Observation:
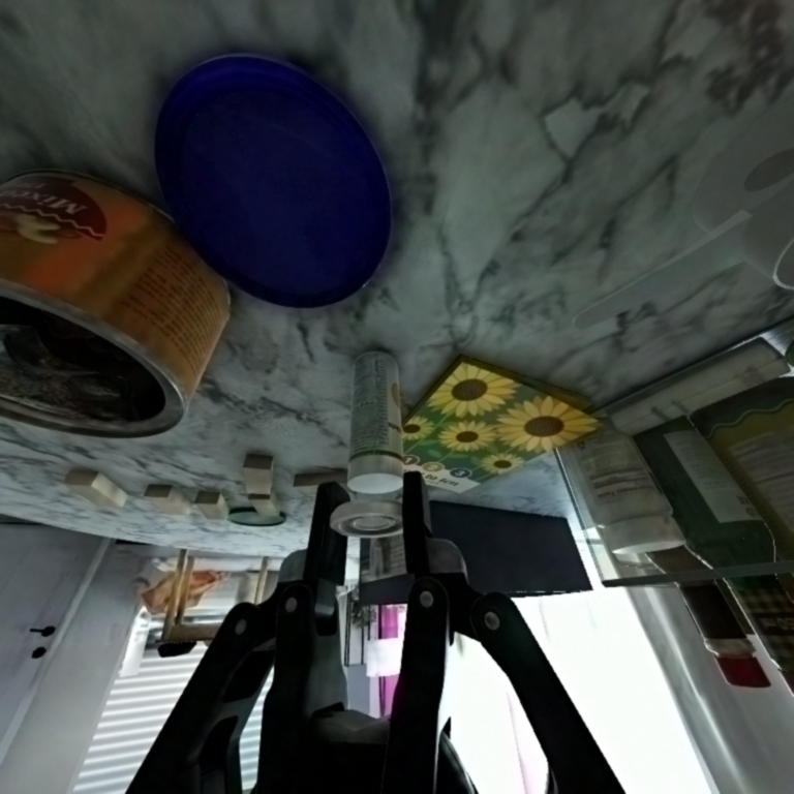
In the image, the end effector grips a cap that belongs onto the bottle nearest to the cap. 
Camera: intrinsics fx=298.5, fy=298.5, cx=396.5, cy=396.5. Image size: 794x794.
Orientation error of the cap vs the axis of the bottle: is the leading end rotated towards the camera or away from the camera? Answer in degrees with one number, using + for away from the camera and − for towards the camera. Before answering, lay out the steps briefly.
If it were straight, the cap would be seen about 75° from end-on
It's seen about 71° from end-on
Its tail end leans 75 - 71 = 4° towards the camera, so its leading end points away from the camera
So: +4
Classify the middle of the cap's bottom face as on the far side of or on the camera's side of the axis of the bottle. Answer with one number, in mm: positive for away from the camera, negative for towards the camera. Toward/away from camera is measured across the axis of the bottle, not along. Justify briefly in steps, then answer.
Leading end at (372, 512), bottle at (376, 484)
Gap along the axis ≈ 18.4 mm
Pushed straight on, it lands at (372, 470)
Its miss has a component of 13.9 px towards the camera
Scale that way ≈ 0.78 px/mm
Offset = 13.9 / 0.78 = 17.8 mm
So: -17.8
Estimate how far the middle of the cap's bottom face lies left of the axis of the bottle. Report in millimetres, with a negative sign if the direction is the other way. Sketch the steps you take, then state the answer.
Leading end at (372, 512), bottle at (376, 484)
Gap along the axis ≈ 18.4 mm
Pushed straight on, it lands at (372, 470)
Its miss has a component of 3.8 px left
Scale that way ≈ 2.08 px/mm
Offset = 3.8 / 2.08 = 1.8 mm
So: +1.8
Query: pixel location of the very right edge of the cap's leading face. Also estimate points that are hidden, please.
(409, 511)
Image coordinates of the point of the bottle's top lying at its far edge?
(376, 494)
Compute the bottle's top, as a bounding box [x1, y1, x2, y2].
[347, 473, 404, 494]
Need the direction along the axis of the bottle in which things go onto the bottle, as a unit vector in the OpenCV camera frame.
[-0.04, -0.80, 0.59]
